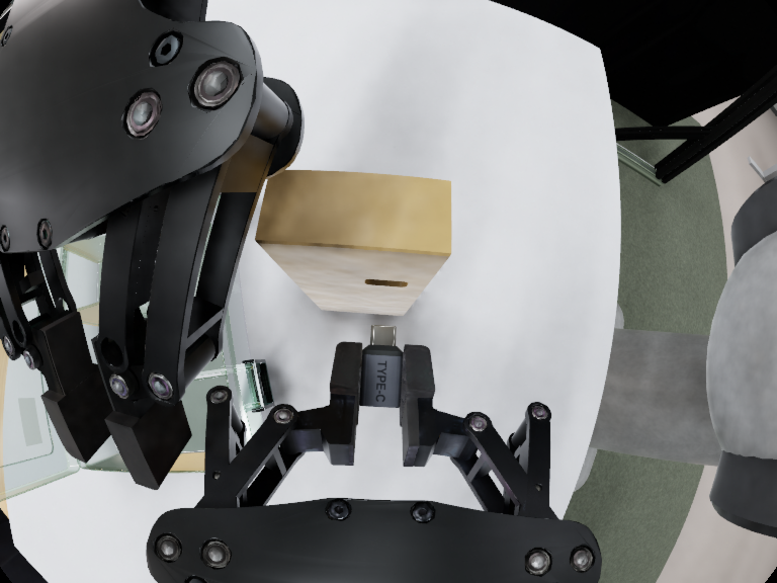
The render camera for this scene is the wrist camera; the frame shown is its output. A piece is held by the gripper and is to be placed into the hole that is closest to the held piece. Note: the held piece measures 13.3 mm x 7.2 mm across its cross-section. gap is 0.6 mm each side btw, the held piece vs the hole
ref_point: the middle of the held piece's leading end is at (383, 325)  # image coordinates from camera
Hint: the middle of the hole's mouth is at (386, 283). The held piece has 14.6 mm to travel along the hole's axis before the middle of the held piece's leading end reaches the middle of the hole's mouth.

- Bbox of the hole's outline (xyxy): [364, 278, 409, 287]
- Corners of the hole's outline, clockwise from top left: (364, 278), (409, 282), (406, 287), (364, 284)
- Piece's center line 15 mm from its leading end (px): (381, 372)
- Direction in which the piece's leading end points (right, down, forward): [0.05, -0.97, 0.25]
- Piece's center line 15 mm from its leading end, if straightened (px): (380, 372)
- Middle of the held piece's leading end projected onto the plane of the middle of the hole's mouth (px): (386, 281)
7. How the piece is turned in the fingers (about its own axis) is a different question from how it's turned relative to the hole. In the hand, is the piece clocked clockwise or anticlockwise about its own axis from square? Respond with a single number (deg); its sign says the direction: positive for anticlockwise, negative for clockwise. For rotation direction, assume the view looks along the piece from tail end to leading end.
0
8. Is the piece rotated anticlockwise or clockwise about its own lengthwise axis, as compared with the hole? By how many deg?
0 degrees
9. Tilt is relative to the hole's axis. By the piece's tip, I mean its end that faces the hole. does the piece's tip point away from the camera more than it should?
yes
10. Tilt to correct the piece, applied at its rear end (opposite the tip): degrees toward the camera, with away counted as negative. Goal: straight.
-3°
